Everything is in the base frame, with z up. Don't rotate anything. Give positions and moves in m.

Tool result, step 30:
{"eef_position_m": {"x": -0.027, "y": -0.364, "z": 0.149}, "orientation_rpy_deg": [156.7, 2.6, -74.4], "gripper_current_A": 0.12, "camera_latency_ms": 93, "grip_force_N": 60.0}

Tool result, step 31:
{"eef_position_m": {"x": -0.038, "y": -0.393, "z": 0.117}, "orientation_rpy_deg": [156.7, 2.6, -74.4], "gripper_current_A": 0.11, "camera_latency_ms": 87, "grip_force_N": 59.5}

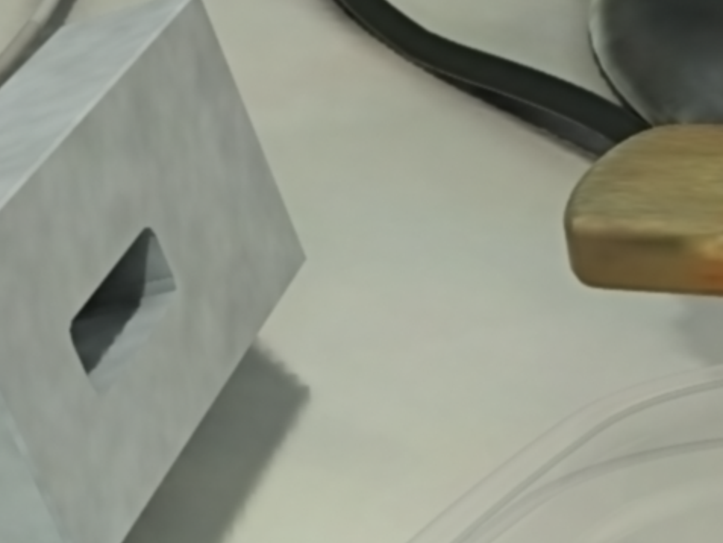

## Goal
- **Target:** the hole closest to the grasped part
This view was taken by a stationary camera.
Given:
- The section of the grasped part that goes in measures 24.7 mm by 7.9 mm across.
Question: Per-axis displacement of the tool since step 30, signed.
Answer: {"x": -0.011, "y": -0.029, "z": -0.032}
